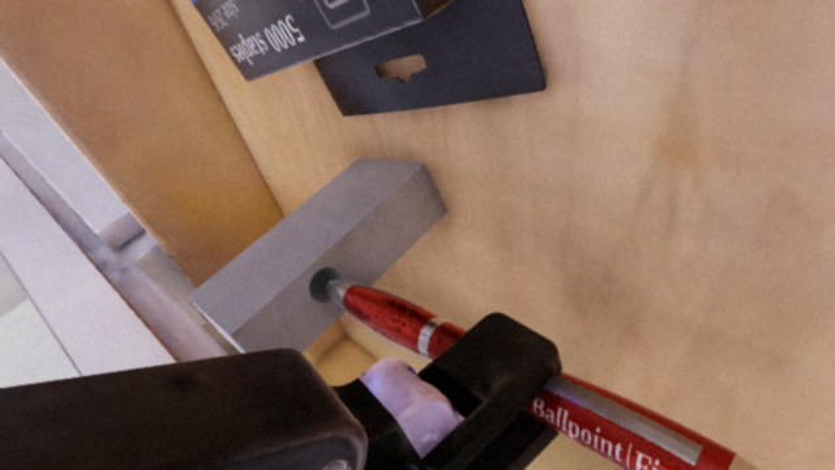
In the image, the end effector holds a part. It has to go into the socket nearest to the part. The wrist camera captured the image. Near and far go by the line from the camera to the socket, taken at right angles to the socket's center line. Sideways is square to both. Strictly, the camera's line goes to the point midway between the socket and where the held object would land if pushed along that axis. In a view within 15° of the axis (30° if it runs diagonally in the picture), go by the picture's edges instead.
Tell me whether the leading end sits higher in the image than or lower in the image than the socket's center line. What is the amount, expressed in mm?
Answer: 0 mm

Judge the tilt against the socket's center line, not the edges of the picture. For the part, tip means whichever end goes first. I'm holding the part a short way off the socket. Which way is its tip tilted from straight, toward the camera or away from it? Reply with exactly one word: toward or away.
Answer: toward

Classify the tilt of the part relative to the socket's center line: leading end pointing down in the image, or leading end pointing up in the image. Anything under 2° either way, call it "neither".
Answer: neither
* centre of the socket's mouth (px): (326, 285)
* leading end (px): (330, 285)
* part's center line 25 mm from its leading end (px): (372, 306)
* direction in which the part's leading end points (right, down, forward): [-0.67, -0.20, 0.71]
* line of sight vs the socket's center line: 33.0°
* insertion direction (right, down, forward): [-0.63, -0.16, 0.76]
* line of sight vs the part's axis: 37.2°
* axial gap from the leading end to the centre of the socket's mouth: 3 mm
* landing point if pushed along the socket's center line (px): (326, 283)
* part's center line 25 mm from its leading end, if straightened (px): (369, 304)
